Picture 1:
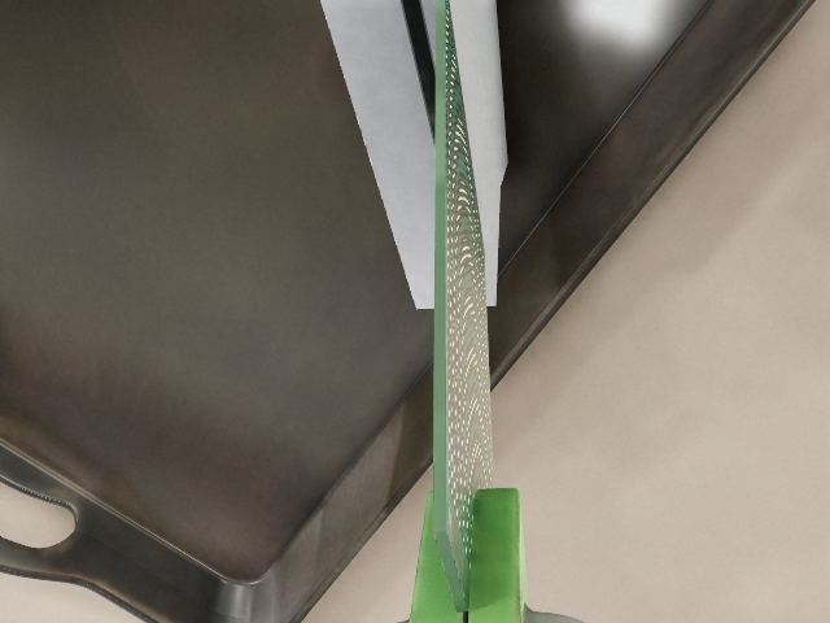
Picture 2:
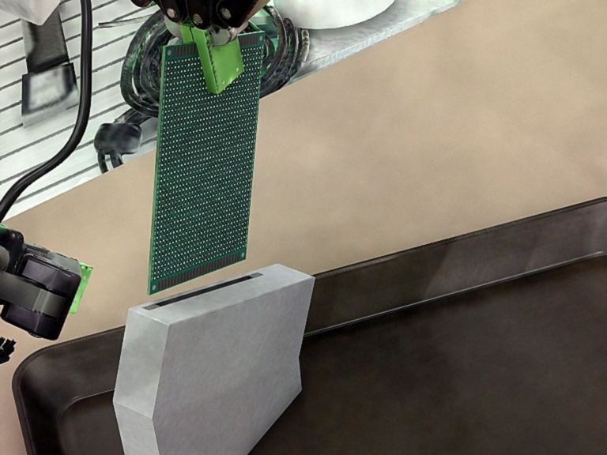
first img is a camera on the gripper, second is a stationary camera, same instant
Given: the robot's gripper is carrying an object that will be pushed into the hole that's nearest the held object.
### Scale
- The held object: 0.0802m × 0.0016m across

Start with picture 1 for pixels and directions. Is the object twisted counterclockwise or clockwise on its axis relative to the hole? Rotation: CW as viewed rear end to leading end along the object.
clockwise

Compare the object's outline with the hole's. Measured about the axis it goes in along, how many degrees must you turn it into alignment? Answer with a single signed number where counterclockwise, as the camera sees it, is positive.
+2 degrees

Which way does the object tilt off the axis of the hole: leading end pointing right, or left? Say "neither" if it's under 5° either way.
neither

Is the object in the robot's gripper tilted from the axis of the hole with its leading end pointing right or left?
left

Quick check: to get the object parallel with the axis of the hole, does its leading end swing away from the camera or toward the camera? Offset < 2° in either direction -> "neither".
toward

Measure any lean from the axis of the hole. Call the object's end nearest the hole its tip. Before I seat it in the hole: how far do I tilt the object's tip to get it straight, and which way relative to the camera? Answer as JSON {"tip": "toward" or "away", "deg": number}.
{"tip": "toward", "deg": 5}
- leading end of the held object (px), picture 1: [463, 126]
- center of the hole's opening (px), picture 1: [435, 110]
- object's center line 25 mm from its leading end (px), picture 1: [465, 203]
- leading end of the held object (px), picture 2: [198, 276]
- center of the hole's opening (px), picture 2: [206, 290]
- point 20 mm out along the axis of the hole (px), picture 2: [213, 252]
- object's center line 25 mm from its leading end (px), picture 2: [202, 228]
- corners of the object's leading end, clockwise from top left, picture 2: [146, 294], [243, 258], [245, 259], [149, 295]
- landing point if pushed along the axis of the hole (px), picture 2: [196, 285]
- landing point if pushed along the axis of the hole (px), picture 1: [464, 110]
